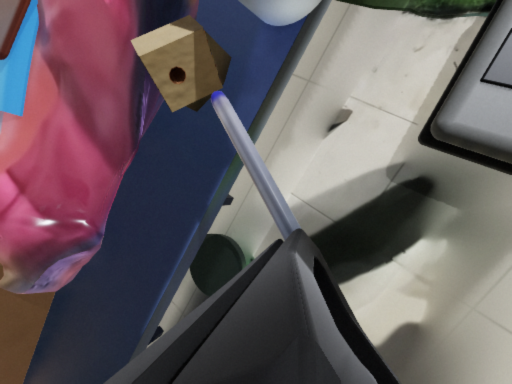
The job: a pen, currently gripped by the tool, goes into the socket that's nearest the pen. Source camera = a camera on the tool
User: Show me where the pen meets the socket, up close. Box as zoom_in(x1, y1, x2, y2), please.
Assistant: zoom_in(130, 20, 270, 160)
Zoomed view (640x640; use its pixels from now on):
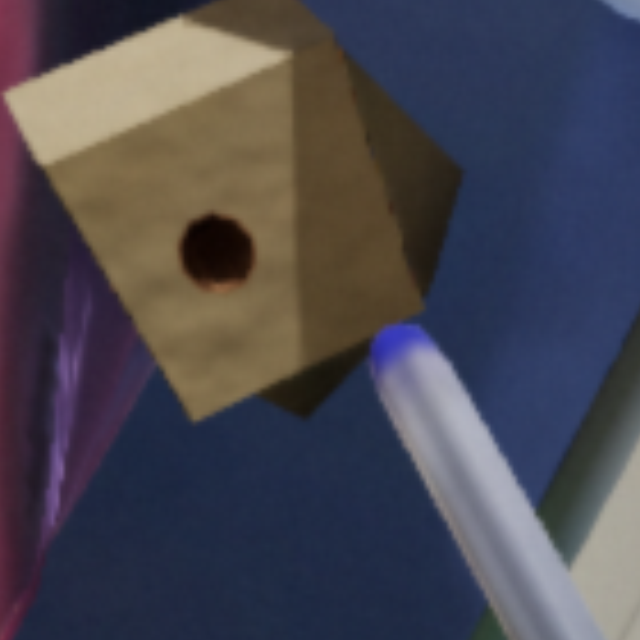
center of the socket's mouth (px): (217, 254)
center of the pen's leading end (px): (394, 342)
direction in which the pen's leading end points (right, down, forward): [-0.46, -0.85, 0.25]
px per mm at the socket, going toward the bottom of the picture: 7.9
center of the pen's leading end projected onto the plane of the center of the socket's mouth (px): (295, 220)

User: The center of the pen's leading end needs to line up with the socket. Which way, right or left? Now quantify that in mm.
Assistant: 11.2 mm left

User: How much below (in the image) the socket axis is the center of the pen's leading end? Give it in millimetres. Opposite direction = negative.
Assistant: -2.0

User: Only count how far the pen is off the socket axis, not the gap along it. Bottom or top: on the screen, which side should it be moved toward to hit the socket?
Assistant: bottom

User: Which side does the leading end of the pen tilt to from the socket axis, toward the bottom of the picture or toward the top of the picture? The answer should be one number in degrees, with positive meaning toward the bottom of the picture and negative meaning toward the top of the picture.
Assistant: -19

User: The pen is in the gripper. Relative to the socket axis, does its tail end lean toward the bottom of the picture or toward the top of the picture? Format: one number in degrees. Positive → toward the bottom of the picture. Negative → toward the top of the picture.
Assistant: +19
